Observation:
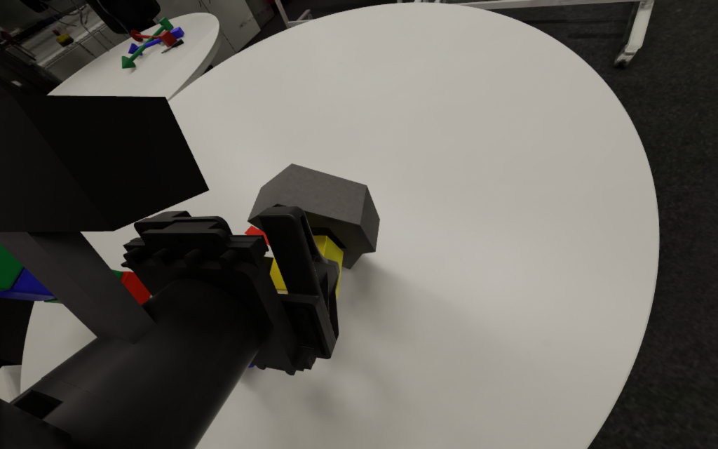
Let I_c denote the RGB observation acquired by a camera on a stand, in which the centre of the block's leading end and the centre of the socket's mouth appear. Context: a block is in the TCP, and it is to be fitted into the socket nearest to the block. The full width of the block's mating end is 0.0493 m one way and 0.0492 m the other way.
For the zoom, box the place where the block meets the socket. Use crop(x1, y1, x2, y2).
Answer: crop(240, 160, 380, 300)
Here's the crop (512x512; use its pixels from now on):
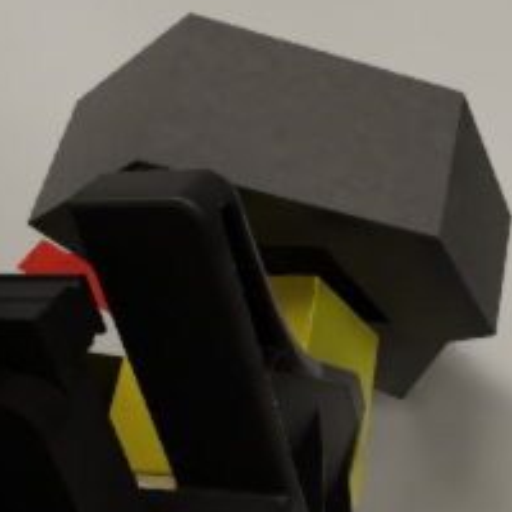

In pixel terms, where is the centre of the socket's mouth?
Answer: x=272, y=284

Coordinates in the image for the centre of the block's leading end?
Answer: x=268, y=306

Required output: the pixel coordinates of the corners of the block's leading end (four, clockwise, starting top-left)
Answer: x=141, y=274, x=318, y=272, x=380, y=335, x=230, y=333

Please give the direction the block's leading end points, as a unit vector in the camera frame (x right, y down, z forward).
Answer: [0.09, -0.91, 0.41]

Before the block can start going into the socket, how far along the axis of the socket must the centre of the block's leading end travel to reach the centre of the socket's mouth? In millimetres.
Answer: 4 mm

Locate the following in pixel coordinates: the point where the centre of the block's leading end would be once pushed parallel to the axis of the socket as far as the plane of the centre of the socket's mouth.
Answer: x=272, y=294

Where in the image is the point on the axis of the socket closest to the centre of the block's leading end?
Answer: x=268, y=297

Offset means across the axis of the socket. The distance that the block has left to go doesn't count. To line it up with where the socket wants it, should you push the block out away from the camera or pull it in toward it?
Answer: Pull in

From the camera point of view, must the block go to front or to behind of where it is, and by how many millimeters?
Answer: To front, 8 mm

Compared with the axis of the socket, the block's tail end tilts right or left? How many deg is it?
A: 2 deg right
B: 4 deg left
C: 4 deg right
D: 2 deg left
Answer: C

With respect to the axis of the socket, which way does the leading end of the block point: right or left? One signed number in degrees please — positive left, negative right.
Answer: +4

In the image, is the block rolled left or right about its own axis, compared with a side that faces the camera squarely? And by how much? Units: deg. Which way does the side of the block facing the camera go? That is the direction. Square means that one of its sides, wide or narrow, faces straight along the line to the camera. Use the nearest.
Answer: left, 28 deg
